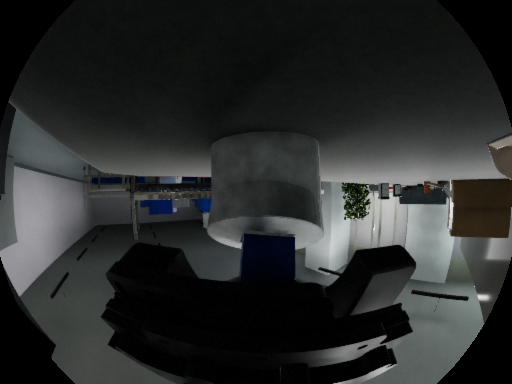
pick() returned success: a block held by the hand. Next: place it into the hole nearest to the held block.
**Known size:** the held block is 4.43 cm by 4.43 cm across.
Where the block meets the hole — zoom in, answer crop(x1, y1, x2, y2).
crop(230, 200, 340, 310)
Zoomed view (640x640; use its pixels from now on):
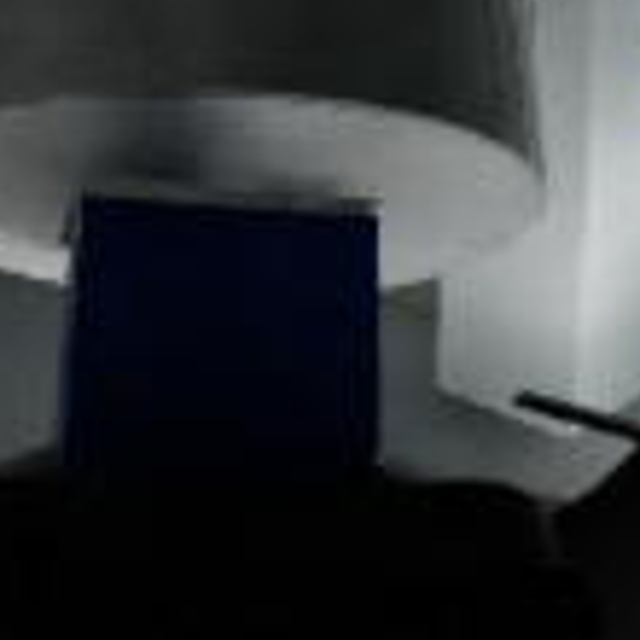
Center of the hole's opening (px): (204, 228)
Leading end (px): (208, 244)
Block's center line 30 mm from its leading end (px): (201, 425)
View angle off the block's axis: 74 degrees
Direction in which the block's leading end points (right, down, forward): [0.05, -0.85, 0.52]
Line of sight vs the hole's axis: 74 degrees
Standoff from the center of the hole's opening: 2.6 mm
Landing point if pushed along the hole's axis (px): (208, 229)
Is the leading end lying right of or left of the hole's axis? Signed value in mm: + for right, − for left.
0.7
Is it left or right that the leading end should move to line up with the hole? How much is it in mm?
Left, 0.7 mm
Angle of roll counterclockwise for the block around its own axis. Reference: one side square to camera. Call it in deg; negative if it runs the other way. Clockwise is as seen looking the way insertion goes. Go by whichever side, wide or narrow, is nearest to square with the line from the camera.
-10
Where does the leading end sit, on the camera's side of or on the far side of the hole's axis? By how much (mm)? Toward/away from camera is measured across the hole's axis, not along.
Can't tell exactly from this view: somewhere between 4.0 mm to the camera's side and 10.0 mm to the far side. A closer look or another angle would help.
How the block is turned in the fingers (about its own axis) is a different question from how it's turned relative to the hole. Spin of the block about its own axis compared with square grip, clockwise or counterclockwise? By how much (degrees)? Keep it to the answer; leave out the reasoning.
Clockwise, 10 degrees
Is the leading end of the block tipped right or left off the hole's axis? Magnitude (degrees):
Left, 1 degree
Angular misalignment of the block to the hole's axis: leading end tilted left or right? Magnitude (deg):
Left, 1 degree
